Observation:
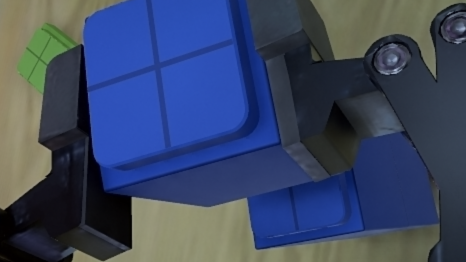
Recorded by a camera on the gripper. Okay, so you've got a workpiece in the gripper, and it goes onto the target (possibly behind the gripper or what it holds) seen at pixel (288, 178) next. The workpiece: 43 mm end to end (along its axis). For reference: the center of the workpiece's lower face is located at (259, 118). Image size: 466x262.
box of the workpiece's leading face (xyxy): [185, 31, 345, 208]
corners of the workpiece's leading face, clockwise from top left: (185, 72), (312, 31), (345, 172), (205, 208)
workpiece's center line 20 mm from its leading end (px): (220, 99)
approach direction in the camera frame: [0.48, 0.20, 0.85]
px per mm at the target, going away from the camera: 3.5
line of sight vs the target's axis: 27°
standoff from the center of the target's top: 26.9 mm
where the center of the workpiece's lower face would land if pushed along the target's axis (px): (311, 131)
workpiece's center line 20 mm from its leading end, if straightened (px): (207, 106)
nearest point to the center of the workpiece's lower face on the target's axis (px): (233, 173)

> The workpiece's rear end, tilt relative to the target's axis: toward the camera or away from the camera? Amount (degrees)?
toward, 7°

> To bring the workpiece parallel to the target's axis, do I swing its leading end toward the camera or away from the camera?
toward

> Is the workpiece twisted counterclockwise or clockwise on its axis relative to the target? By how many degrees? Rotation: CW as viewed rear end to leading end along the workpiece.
counterclockwise, 3°

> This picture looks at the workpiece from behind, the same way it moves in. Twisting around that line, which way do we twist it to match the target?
Clockwise.

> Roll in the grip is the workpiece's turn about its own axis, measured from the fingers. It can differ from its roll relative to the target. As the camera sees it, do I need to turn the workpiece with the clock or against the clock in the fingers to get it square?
against

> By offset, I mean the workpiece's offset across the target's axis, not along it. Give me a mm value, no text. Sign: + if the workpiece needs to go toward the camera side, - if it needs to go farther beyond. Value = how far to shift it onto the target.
-4.3

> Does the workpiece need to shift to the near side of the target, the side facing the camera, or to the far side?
far

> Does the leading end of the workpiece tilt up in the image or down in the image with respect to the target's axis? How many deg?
down, 5°

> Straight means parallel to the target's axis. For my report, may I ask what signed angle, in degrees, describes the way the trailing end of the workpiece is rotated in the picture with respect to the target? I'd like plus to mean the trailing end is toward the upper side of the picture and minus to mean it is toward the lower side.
+5°

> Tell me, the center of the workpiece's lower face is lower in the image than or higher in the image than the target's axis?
higher

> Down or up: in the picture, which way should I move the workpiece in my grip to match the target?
down
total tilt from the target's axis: 9°
